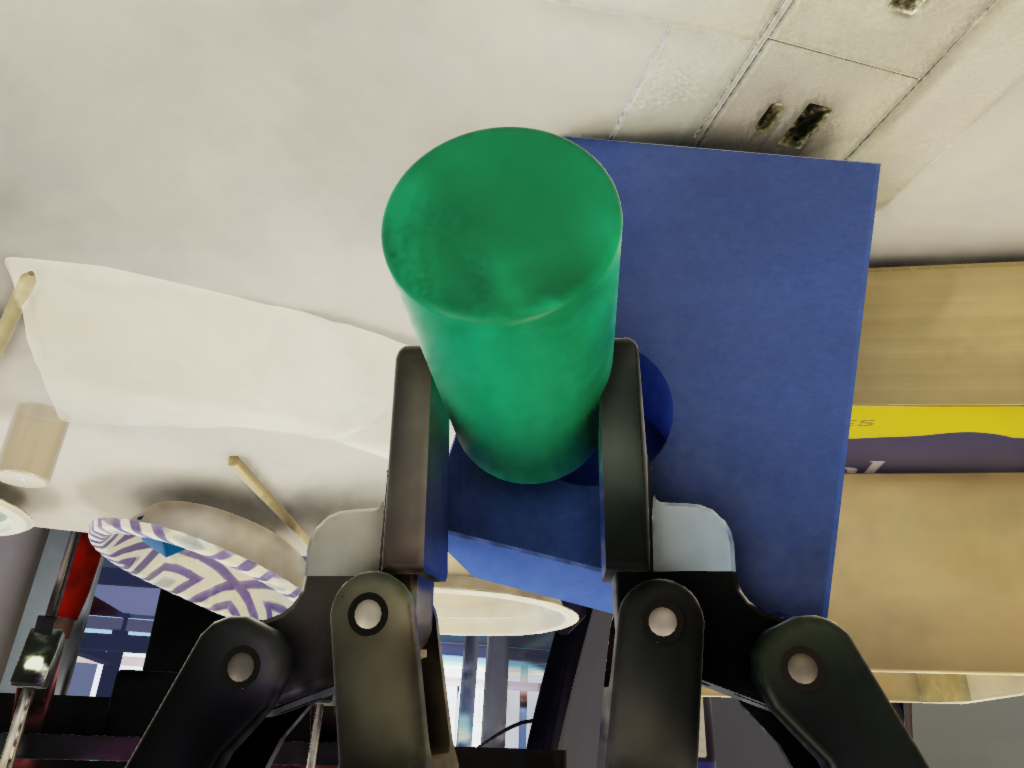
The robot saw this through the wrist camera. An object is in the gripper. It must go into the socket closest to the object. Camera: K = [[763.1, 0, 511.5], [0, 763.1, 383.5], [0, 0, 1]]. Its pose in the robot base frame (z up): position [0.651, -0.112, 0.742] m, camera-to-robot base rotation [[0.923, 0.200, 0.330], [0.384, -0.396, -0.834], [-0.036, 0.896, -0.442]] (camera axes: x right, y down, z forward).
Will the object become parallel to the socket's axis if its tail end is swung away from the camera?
yes
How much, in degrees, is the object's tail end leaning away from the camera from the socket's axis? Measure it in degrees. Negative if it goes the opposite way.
-2.3
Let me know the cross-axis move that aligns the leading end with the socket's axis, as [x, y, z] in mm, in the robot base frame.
[9.4, 6.1, -2.6]
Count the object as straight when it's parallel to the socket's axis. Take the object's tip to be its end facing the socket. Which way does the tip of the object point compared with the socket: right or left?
Left
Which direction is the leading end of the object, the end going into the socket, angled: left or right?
left
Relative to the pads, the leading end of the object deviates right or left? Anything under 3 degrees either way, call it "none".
none
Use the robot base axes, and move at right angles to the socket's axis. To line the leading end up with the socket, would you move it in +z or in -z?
-z
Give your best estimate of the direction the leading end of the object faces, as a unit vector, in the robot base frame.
[0.46, -0.89, -0.02]
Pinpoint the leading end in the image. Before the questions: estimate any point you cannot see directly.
(530, 411)
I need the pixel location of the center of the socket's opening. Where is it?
(592, 409)
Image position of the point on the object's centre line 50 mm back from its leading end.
(505, 260)
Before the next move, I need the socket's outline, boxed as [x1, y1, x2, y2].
[513, 340, 673, 485]
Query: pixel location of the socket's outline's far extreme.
(571, 344)
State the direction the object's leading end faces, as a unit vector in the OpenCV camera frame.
[0.09, 0.43, 0.90]
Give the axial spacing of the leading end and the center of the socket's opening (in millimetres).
6 mm
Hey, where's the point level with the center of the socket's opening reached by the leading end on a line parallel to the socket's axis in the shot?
(535, 424)
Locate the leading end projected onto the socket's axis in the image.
(589, 396)
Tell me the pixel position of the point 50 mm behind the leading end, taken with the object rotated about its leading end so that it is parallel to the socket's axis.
(471, 257)
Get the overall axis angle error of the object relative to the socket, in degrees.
5.4 degrees
